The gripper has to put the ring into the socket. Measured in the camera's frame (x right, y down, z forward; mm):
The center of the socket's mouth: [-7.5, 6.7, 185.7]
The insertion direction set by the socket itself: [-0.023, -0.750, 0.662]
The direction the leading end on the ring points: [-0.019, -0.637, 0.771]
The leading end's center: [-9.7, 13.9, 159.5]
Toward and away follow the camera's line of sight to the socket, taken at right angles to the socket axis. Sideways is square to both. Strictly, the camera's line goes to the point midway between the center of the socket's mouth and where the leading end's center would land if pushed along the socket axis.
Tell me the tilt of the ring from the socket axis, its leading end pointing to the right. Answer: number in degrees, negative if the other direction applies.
0.6
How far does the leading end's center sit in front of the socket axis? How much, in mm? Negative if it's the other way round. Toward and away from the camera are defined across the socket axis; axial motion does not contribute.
15
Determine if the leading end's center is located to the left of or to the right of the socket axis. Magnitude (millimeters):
3 mm left
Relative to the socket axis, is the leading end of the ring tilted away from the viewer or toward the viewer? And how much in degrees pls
9.0° away
